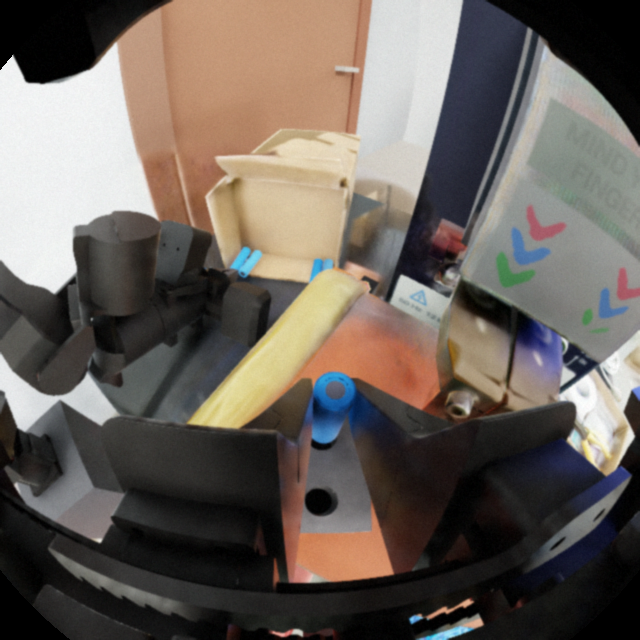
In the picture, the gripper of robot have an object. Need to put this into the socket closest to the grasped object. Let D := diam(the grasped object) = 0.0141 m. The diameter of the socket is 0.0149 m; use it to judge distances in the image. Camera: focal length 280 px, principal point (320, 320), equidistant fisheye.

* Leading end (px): (323, 429)
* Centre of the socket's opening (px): (321, 435)
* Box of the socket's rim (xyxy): [306, 420, 337, 450]
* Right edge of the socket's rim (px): (337, 435)
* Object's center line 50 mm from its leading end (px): (335, 389)
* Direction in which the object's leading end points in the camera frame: [-0.06, 0.61, 0.79]
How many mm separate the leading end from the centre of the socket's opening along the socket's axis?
Hard to tell when looking along the axis: roughly 0 to 5 mm. A side view would settle it.
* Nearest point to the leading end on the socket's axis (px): (321, 435)
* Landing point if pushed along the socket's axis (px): (323, 429)
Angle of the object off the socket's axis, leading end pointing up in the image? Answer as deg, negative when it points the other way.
0
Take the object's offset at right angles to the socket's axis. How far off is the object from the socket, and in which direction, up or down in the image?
3 mm up
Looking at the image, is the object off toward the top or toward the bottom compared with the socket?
It's off toward the top of the image.
